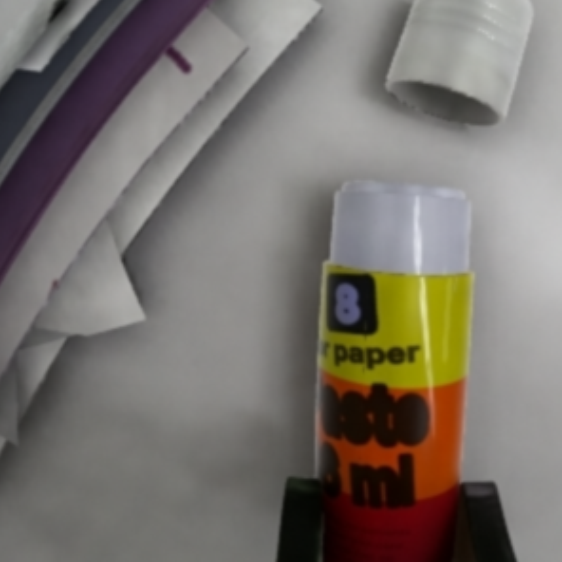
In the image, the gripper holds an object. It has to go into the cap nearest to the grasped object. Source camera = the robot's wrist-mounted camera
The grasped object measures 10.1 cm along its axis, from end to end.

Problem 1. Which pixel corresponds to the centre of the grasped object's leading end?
[403, 188]
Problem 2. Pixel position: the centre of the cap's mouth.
[443, 104]
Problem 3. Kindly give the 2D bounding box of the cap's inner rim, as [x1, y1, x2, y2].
[388, 80, 500, 125]
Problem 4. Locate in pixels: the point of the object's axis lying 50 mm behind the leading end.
[390, 426]
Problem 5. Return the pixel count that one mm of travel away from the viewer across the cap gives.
1.1
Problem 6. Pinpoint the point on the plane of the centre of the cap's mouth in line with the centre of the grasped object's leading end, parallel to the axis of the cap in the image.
[436, 88]
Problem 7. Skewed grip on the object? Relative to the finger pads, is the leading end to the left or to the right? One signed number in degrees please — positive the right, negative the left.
-1
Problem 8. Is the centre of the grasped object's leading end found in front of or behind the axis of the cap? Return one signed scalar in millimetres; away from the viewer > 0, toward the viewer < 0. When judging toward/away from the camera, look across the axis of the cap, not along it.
-11.3
